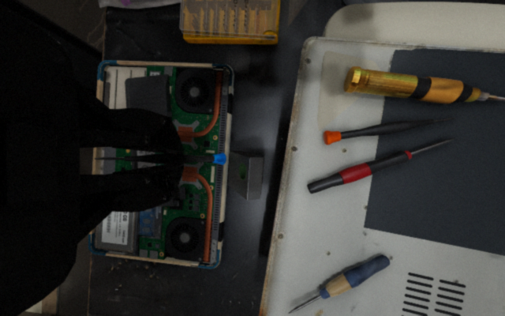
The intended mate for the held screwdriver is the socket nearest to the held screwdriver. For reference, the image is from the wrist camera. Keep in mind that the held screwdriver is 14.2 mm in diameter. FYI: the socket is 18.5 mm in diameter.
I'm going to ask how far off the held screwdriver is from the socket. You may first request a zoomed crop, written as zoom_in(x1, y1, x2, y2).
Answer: zoom_in(180, 120, 280, 220)
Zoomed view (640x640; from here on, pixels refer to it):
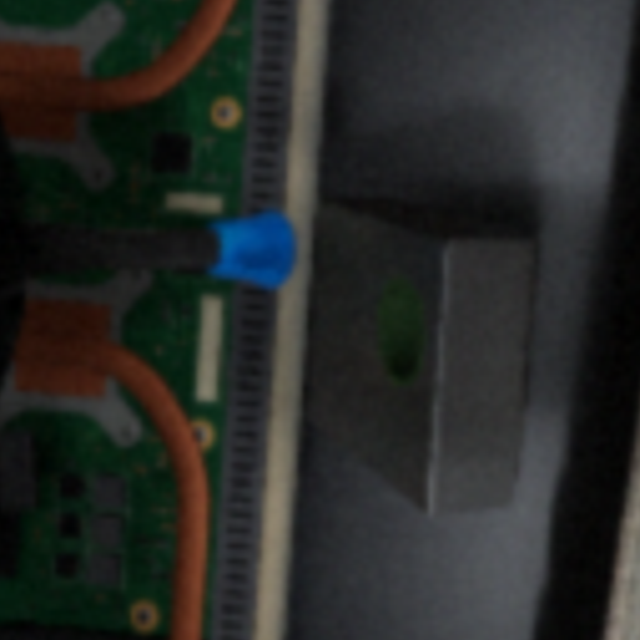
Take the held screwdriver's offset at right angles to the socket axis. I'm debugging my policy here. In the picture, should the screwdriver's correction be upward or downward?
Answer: Downward
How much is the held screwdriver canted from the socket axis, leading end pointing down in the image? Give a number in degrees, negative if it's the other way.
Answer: 0
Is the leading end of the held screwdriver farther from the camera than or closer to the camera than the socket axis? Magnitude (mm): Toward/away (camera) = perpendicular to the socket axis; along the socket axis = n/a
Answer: Unclear from this view: probably between 1.0 mm closer and 9.0 mm farther. A closer look or another angle would help.
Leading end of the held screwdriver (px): (281, 249)
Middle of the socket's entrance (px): (400, 332)
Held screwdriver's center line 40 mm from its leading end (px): (65, 248)
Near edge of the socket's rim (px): (422, 333)
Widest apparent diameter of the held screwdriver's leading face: 77 px
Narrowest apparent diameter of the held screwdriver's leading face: 34 px
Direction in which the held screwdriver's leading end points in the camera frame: [0.82, 0.00, 0.57]
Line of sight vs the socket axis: 64 deg
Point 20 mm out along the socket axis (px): (305, 337)
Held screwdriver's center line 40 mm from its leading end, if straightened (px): (59, 251)
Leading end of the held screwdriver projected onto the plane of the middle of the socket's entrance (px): (395, 247)
